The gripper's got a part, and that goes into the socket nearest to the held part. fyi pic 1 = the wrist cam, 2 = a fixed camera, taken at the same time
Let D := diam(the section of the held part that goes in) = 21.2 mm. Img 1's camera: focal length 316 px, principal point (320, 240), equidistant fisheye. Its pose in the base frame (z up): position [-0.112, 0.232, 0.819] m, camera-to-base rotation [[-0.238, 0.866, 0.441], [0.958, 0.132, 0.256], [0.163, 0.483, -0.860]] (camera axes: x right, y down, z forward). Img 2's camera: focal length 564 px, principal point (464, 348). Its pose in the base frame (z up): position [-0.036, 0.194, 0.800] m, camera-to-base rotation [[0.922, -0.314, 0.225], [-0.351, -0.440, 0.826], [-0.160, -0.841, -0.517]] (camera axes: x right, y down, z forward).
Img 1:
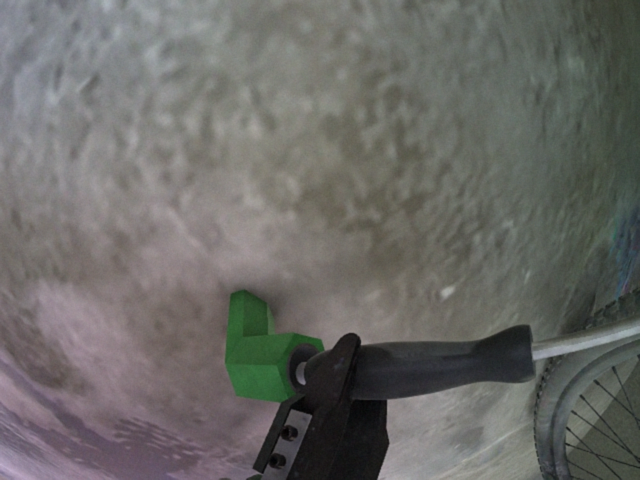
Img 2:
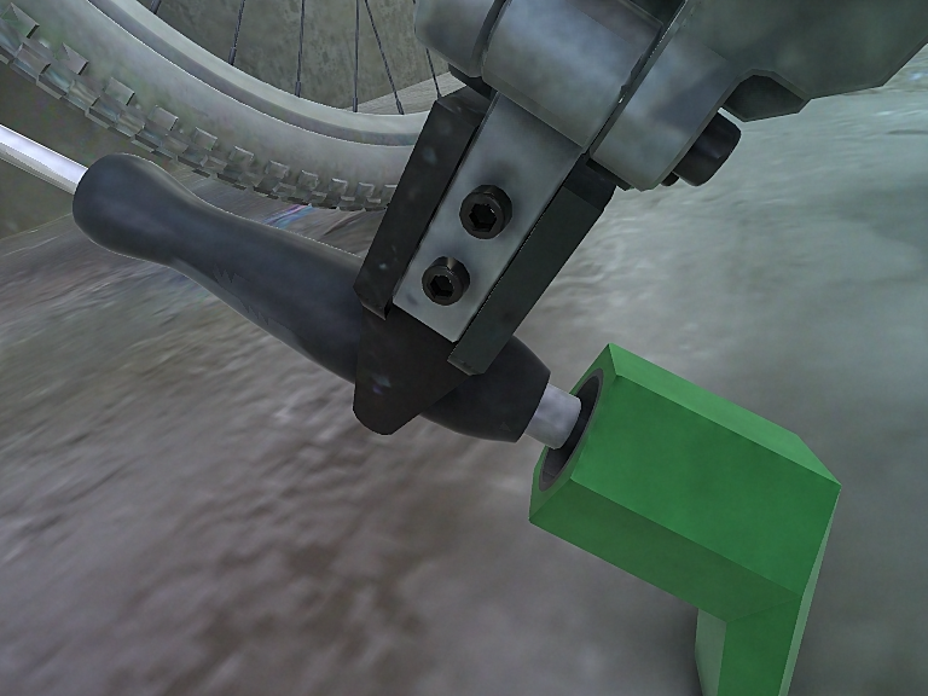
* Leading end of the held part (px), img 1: (303, 373)
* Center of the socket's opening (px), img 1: (306, 369)
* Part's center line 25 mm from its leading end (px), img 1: (348, 372)
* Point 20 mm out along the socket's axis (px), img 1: (341, 369)
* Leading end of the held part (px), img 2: (568, 424)
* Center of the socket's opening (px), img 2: (569, 428)
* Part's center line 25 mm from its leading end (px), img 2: (447, 364)
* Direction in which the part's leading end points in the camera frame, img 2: [0.90, 0.44, -0.03]
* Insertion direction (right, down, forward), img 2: [0.89, 0.45, -0.02]
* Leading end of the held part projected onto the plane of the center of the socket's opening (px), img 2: (574, 427)
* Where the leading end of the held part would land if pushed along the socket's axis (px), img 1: (301, 373)
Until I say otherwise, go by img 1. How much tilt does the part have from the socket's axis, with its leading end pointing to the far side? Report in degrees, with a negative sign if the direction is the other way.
-0.1
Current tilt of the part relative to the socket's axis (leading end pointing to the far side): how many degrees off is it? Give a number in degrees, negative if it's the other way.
-0.1
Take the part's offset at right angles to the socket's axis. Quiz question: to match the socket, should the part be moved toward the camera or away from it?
Away from it
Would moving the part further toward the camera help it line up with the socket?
No
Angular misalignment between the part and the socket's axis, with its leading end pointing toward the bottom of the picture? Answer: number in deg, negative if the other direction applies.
0.2
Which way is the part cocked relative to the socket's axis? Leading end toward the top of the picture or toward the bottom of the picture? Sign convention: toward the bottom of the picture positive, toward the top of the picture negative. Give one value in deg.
0.2
